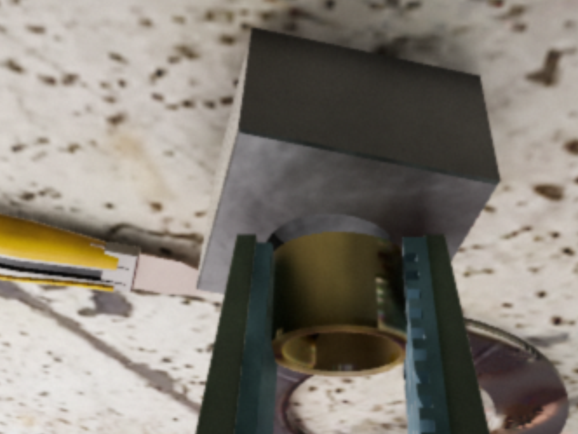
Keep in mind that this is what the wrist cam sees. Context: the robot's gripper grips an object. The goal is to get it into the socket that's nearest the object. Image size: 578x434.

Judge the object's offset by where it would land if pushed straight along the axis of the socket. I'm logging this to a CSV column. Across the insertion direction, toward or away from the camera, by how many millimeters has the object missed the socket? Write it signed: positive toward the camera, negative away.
9

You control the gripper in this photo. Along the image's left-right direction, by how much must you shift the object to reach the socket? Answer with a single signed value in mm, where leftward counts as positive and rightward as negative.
+2 mm

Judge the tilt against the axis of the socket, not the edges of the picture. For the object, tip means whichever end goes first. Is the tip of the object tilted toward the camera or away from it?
toward

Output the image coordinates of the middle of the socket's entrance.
[331, 257]

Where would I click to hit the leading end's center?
[339, 264]

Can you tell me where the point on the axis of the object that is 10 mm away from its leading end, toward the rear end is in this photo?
[340, 314]

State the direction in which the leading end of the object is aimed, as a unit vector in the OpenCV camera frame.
[0.05, -0.81, 0.58]

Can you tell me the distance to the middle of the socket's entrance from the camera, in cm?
16.9 cm

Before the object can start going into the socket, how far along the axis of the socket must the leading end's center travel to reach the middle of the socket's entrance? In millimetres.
9 mm

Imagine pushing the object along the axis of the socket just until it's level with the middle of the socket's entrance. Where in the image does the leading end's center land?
[339, 228]

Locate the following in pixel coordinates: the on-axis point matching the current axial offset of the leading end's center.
[331, 293]
